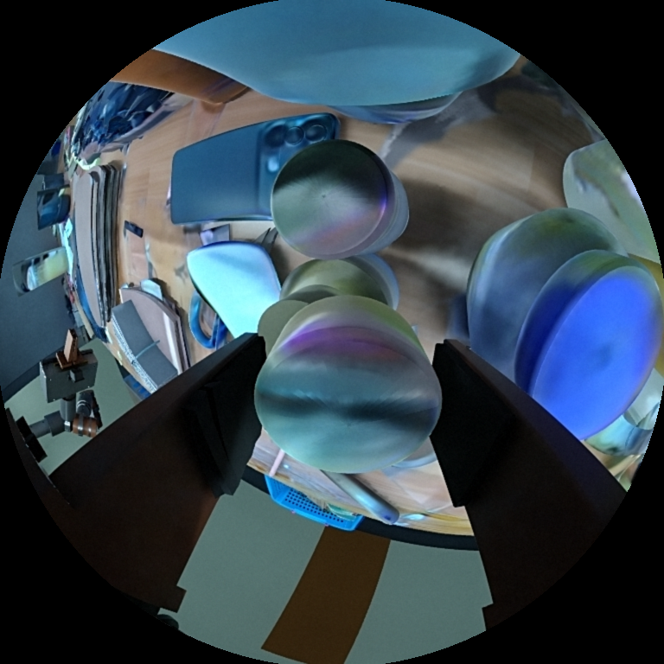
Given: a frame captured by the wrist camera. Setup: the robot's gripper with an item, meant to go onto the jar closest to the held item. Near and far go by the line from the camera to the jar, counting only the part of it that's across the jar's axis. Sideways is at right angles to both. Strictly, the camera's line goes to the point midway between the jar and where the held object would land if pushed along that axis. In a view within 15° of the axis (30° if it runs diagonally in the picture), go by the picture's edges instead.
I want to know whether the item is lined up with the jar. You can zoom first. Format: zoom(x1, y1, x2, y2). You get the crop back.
zoom(230, 220, 560, 550)
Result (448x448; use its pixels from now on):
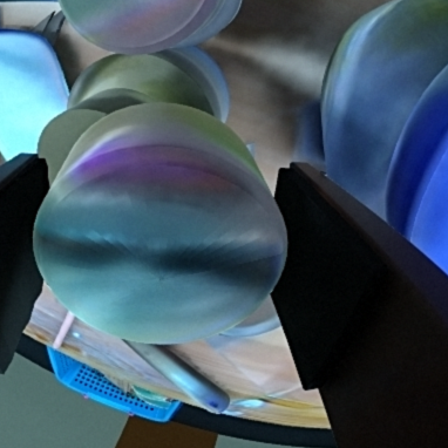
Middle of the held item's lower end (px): (160,206)
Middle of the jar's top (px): (95,176)
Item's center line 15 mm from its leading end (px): (159,250)
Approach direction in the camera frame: [0.34, -0.42, 0.84]
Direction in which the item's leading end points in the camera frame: [0.08, -0.41, 0.91]
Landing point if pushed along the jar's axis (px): (169,189)
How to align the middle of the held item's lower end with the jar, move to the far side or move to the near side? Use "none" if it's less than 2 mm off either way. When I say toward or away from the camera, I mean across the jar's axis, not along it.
Far side
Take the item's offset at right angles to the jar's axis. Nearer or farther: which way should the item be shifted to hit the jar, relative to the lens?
Farther
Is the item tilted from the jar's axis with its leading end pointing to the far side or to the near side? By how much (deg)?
10° to the far side
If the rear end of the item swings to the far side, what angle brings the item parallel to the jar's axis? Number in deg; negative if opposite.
10
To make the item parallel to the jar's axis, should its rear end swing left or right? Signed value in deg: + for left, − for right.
12
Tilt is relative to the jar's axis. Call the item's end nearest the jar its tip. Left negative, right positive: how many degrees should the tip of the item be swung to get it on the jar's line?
12°
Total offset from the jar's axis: 20.3 mm
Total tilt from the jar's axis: 16°
